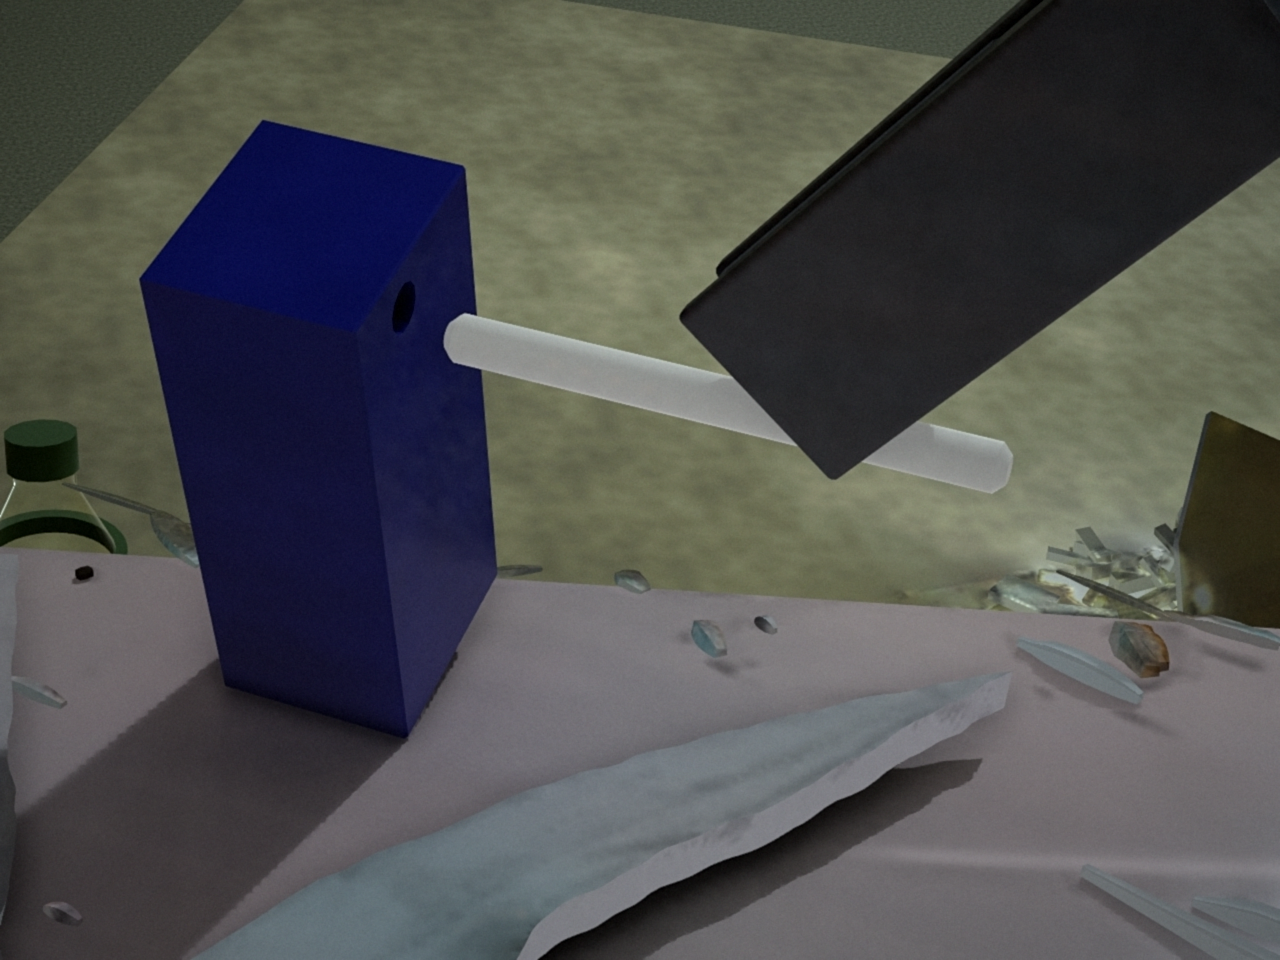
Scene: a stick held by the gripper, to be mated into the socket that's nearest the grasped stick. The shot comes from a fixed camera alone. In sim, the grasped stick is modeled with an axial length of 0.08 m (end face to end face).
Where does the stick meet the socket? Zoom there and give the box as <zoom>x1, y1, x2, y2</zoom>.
<zoom>330, 100, 690, 460</zoom>
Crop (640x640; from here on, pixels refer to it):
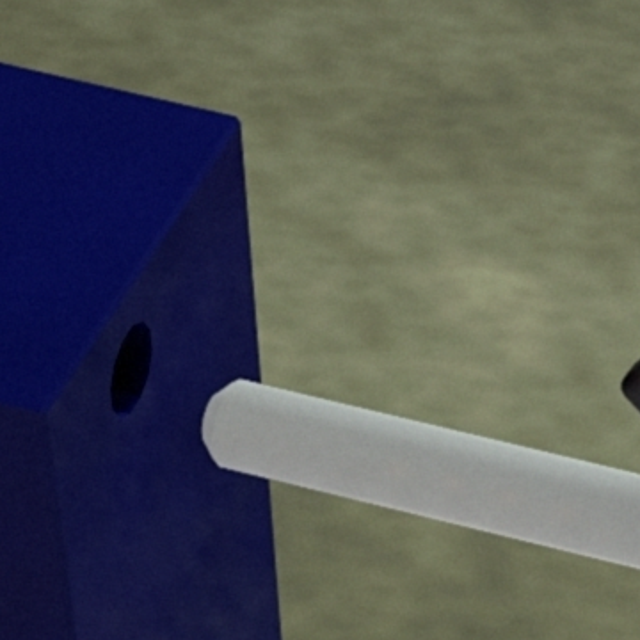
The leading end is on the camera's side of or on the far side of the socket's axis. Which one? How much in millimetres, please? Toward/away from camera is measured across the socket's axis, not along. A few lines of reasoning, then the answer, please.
Leading end at (212, 418), socket at (131, 369)
Gap along the axis ≈ 7.6 mm
Pushed straight in, it lands at (124, 396)
Its miss has a component of 0.9 px towards the camera
Scale that way ≈ 4.53 px/mm
Offset = 0.9 / 4.53 = 0.2 mm
So: 0.2 mm to the camera's side
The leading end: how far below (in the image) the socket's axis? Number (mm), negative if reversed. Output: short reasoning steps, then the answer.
Leading end at (212, 418), socket at (131, 369)
Gap along the axis ≈ 7.6 mm
Pushed straight in, it lands at (124, 396)
Its miss has a component of 28.1 px down in the image
Scale that way ≈ 12.68 px/mm
Offset = 28.1 / 12.68 = 2.2 mm
So: 2.2
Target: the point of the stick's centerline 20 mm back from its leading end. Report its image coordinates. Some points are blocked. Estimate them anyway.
(449, 475)
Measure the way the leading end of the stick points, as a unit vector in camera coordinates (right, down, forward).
[-0.94, -0.24, 0.26]
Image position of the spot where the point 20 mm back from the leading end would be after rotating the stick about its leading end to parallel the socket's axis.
(449, 477)
